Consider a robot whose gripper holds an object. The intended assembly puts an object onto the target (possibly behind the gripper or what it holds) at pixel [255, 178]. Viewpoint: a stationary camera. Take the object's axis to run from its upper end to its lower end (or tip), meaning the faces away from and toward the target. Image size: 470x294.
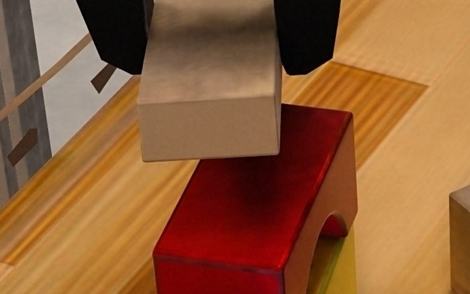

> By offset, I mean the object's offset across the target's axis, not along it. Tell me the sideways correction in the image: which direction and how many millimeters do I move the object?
Right, 6 mm

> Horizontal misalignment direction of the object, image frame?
left

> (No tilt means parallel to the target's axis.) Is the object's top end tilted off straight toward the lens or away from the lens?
Away from the lens, 12 degrees.

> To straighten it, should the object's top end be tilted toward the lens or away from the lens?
Toward the lens, 12 degrees.

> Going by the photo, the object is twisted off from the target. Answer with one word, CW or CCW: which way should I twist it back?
CW

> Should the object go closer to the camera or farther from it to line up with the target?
Closer

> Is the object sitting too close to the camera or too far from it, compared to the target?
Too far
